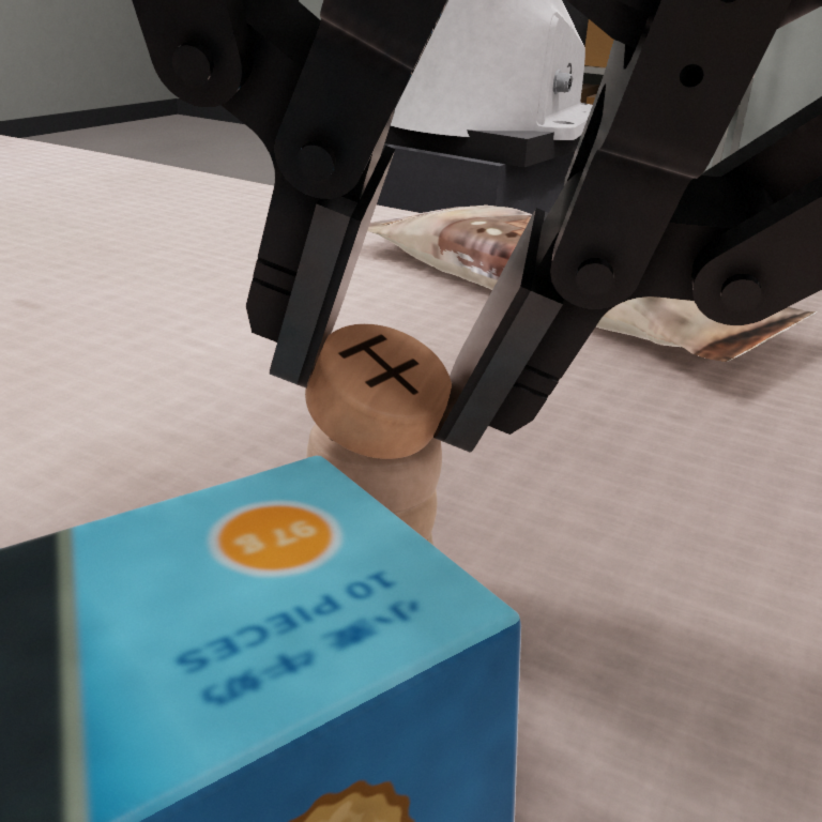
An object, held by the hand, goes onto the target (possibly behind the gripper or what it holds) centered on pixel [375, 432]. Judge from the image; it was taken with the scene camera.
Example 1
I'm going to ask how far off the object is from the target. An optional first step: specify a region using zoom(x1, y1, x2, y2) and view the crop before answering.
zoom(230, 320, 500, 590)
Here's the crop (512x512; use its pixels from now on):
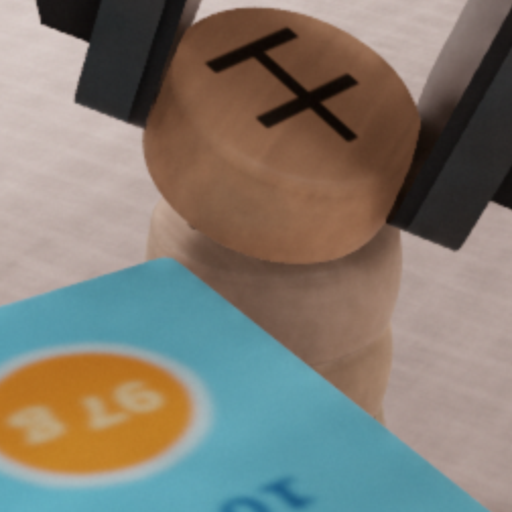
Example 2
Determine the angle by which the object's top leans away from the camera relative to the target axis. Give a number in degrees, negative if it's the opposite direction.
-17
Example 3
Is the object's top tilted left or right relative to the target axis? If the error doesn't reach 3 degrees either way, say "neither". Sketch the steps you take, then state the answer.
Lower end at [265, 171]
10 mm back along its center line: [297, 95]
If it were straight, that would be at [268, 74]
The difference has a component of 29.7 px right
At about 10.94 px/mm, that's 29.7 / 10.94 = 2.7 mm
Its top leans asin(2.7 / 10) = 16° that way, so its lower end points left
Answer: right
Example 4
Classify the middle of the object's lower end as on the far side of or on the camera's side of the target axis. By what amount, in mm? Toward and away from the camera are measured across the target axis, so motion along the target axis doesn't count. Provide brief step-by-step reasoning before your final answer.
Lower end at [265, 171], target at [276, 214]
Gap along the axis ≈ 5.7 mm
Pushed straight on, it lands at [263, 223]
Its miss has a component of 10.0 px towards the camera
Scale that way ≈ 4.9 px/mm
Offset = 10.0 / 4.9 = 2.0 mm
Answer: camera's side, 2.0 mm
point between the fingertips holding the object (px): [310, 64]
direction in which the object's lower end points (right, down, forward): [-0.33, 0.69, 0.65]
